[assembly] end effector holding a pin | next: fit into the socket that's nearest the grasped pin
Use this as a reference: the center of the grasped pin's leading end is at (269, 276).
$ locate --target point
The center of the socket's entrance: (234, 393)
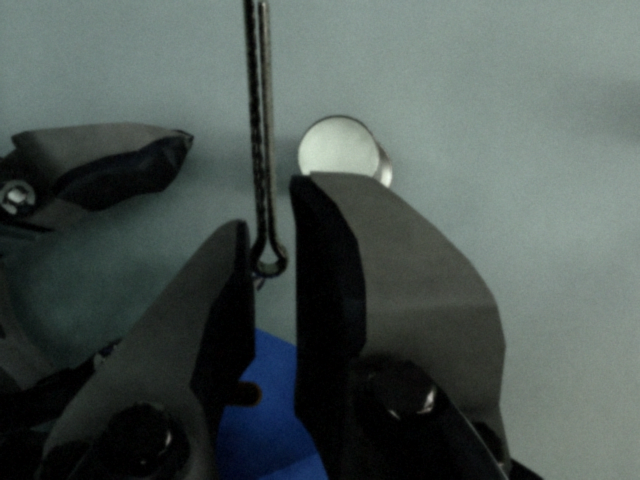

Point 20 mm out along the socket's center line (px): (244, 323)
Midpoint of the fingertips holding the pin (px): (267, 229)
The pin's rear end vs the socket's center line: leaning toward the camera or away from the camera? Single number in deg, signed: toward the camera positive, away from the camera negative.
-1
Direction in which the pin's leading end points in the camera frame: [0.00, 0.85, 0.53]
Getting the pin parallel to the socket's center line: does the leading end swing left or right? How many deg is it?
Left, 10 degrees
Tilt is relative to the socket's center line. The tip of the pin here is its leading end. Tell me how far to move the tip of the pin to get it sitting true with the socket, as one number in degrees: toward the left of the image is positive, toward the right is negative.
10°
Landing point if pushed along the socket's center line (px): (250, 399)
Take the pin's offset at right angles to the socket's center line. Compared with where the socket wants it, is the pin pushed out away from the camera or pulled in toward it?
Pulled in
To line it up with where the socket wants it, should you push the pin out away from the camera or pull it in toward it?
Push out
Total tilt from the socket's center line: 10 degrees
